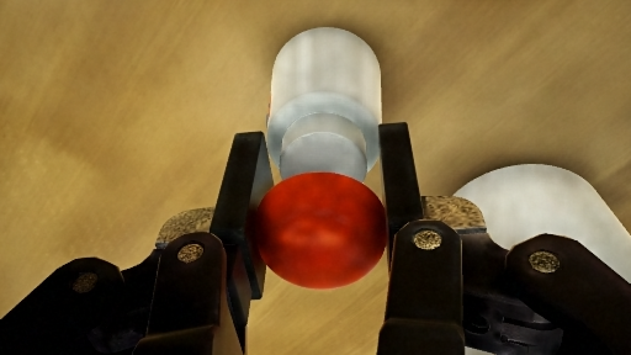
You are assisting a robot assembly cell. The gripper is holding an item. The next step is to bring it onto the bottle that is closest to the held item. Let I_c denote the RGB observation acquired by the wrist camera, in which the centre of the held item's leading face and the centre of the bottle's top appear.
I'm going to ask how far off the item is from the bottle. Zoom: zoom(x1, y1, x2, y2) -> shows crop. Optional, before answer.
zoom(230, 90, 470, 330)
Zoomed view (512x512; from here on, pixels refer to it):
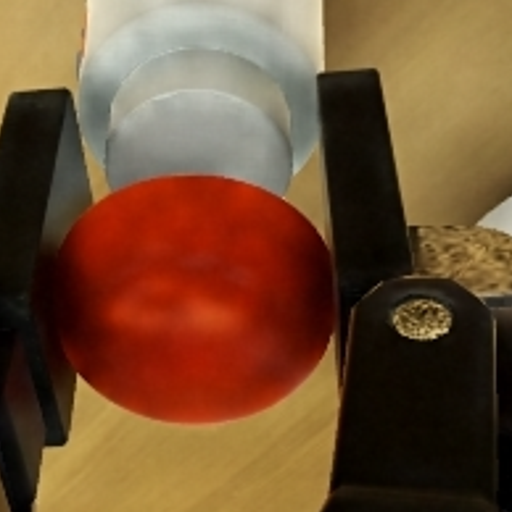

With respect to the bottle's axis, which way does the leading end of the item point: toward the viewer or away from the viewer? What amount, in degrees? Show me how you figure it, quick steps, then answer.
Leading end at (194, 281)
10 mm back along its center line: (191, 349)
If it were straight, that would be at (192, 348)
The difference has a component of 1.3 px away from the viewer
At about 7.13 px/mm, that's 1.3 / 7.13 = 0.2 mm
Its back end leans asin(0.2 / 10) = 1° that way, so its leading end points toward the viewer
Answer: Toward, 1°

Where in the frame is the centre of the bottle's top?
(197, 172)

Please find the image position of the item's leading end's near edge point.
(198, 171)

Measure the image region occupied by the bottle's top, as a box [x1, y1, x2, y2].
[104, 93, 291, 243]

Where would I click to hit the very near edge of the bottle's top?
(200, 91)

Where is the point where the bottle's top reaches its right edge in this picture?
(293, 175)

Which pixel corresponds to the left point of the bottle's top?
(102, 168)

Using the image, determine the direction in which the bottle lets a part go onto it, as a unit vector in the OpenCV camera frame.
[0.03, -0.60, 0.80]

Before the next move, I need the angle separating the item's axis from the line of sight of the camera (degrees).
43°

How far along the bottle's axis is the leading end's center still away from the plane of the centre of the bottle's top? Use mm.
16.4 mm

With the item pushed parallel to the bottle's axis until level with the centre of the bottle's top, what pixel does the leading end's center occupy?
(198, 188)
